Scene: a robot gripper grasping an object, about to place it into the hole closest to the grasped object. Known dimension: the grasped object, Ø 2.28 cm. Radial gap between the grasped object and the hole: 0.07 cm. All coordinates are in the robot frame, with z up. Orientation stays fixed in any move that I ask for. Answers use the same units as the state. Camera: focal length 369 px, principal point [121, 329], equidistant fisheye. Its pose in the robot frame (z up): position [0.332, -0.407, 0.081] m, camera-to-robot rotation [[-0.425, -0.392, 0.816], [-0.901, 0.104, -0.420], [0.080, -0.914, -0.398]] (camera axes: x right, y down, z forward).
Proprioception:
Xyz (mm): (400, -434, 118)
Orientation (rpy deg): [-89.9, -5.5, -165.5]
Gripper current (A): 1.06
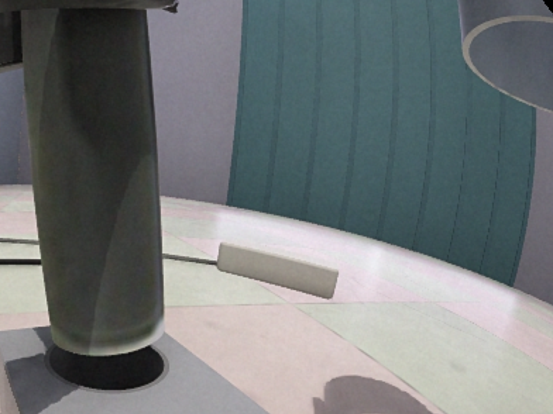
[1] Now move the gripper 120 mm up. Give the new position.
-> (400, -434, 238)
